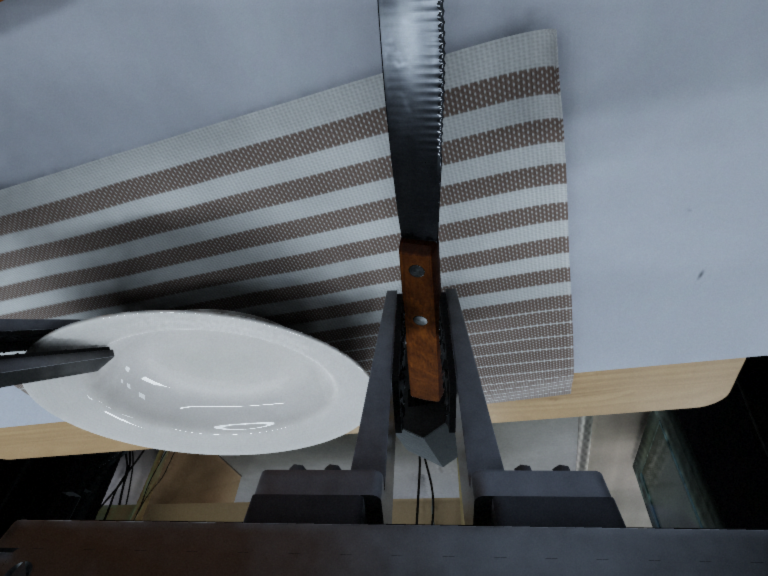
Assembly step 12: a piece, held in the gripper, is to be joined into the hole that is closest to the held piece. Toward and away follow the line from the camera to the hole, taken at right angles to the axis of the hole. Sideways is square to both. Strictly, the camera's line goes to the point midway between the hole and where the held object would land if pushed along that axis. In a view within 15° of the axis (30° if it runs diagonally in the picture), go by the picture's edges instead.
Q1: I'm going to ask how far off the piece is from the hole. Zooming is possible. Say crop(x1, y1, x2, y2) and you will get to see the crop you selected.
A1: crop(340, 330, 460, 450)
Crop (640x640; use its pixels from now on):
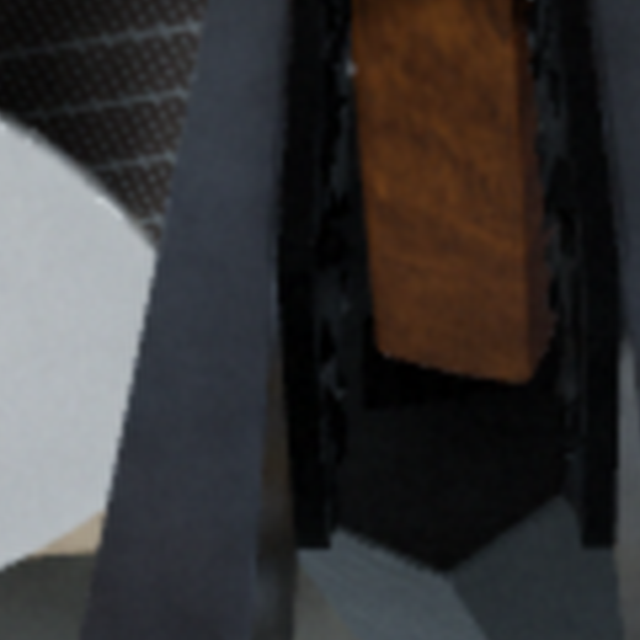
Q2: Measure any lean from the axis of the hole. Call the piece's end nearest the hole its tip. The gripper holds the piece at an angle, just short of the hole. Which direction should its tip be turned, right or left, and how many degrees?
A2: Right, 14 degrees
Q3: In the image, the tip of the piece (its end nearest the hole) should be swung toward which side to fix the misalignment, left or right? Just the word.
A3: right
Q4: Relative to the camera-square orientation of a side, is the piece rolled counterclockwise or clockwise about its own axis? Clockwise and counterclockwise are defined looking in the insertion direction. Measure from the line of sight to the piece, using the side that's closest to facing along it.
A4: clockwise
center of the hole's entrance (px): [445, 350]
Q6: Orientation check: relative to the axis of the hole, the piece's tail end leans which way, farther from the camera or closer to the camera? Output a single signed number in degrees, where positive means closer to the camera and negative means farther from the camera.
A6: 7
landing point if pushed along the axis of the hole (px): [485, 361]
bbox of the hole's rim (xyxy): [361, 292, 529, 410]
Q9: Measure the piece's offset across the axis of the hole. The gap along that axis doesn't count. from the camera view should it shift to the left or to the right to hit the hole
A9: to the left
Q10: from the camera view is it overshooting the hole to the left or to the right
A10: to the right
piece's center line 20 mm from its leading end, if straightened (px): [401, 215]
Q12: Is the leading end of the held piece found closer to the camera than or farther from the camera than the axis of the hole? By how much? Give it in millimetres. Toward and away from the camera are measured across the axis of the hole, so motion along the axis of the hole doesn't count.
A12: 3.4 mm closer
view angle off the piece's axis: 32°
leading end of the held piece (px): [469, 333]
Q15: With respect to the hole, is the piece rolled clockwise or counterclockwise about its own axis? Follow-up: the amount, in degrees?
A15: 12° clockwise
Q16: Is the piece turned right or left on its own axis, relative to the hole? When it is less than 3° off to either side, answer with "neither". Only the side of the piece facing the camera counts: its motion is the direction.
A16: left
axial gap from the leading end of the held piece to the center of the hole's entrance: 5.0 mm
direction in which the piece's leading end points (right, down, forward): [0.10, 0.70, 0.71]
